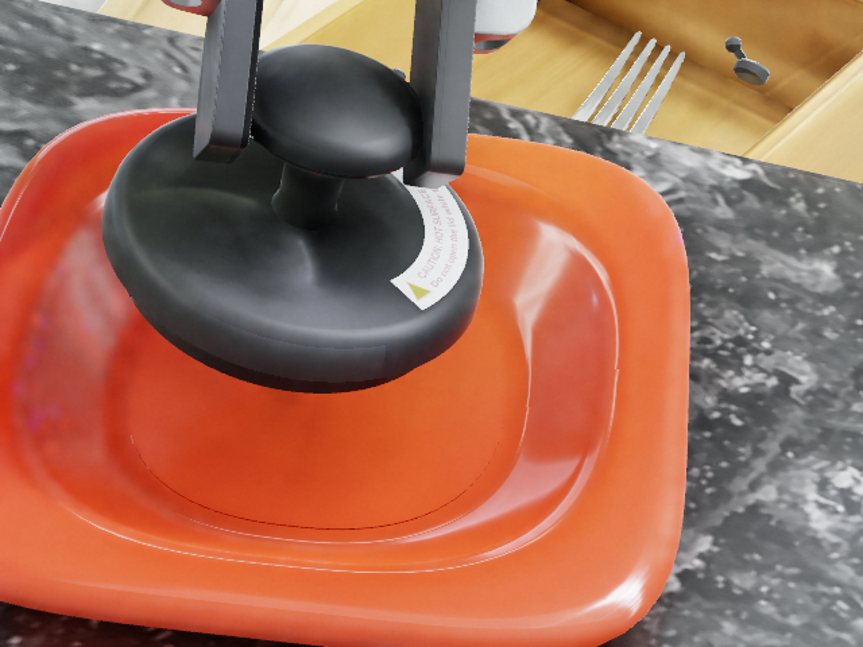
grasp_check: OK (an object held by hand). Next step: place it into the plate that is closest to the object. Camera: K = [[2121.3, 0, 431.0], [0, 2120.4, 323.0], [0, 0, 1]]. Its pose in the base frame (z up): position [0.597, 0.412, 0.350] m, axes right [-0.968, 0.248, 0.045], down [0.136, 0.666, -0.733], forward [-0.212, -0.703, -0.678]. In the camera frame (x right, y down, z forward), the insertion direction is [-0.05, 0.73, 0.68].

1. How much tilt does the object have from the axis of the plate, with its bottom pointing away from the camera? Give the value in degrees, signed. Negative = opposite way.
-1.2
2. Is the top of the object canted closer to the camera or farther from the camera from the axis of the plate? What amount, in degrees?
1.2° farther
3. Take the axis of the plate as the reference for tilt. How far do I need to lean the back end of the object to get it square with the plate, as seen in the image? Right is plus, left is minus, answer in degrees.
-11.6°
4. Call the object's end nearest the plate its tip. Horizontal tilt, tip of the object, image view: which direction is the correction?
Right
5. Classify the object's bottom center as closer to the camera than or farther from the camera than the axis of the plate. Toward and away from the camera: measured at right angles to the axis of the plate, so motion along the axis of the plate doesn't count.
closer
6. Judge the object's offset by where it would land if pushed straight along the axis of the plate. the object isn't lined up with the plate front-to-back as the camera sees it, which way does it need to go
back, away from the camera
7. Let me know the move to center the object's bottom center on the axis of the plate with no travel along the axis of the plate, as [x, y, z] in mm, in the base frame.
[-6.9, 0.2, 0.0]
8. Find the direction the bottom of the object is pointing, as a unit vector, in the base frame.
[0.20, -0.02, -0.98]
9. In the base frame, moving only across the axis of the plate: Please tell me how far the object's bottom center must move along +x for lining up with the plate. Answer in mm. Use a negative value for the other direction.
-6.9
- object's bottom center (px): [286, 275]
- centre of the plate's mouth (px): [320, 335]
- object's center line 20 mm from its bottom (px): [307, 197]
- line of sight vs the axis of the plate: 46.8°
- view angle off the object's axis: 50.6°
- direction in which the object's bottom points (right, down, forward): [-0.24, 0.73, 0.64]
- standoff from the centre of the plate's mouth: 17.6 mm
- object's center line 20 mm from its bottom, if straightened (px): [286, 196]
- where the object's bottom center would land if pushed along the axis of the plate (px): [286, 339]
